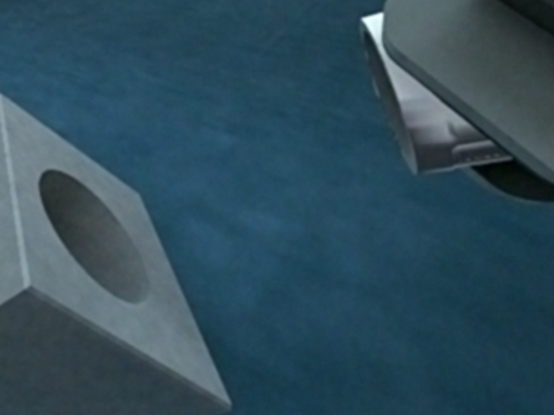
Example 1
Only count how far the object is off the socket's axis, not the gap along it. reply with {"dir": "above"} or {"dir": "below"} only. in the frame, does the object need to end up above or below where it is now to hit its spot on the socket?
{"dir": "above"}
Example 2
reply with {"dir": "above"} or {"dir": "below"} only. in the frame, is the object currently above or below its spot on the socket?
{"dir": "below"}
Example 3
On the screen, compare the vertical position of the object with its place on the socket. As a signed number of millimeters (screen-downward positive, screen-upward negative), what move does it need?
-5 mm
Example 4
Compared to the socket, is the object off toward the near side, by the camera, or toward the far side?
Toward the near side, 1 mm.
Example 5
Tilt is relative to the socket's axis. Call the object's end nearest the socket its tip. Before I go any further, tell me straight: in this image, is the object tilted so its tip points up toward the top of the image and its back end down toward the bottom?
Yes
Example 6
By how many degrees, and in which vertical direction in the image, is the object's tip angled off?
25° up
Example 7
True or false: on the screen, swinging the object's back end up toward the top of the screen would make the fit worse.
False
